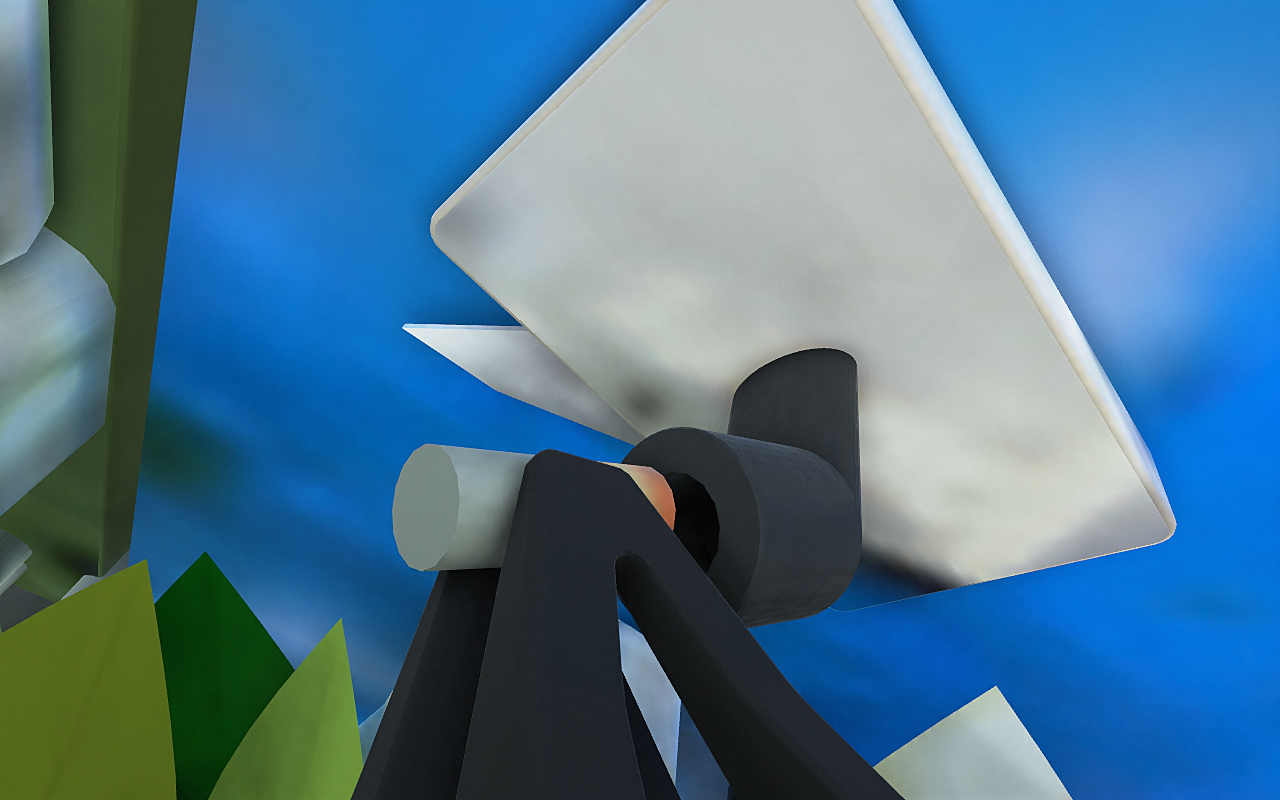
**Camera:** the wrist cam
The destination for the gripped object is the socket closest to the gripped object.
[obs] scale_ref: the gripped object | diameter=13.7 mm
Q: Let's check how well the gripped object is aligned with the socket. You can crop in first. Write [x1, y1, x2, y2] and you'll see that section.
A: [370, 150, 870, 650]
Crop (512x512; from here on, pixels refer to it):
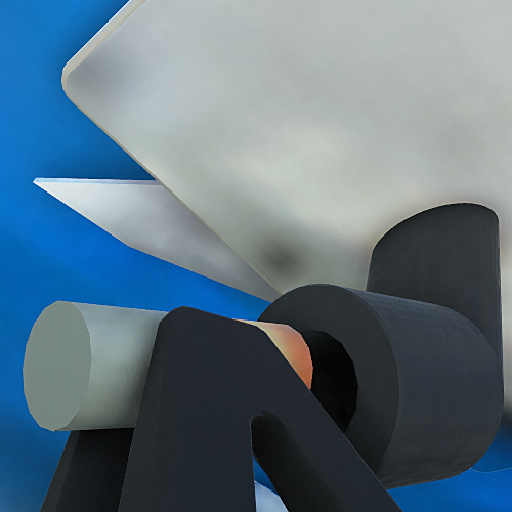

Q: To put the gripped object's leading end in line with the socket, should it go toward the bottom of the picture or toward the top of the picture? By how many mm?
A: down, 3 mm

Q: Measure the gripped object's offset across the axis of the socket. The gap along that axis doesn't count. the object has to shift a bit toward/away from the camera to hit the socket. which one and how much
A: away, 4 mm

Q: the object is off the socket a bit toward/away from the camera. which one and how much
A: toward, 4 mm
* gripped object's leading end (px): (275, 371)
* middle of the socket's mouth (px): (309, 388)
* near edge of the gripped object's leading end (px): (313, 371)
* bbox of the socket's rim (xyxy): [266, 330, 357, 449]
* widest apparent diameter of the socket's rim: 119 px
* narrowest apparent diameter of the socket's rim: 90 px
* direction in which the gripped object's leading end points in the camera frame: [0.67, 0.14, 0.73]
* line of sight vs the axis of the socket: 39°
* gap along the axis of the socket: 12 mm
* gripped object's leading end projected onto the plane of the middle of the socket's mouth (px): (327, 373)
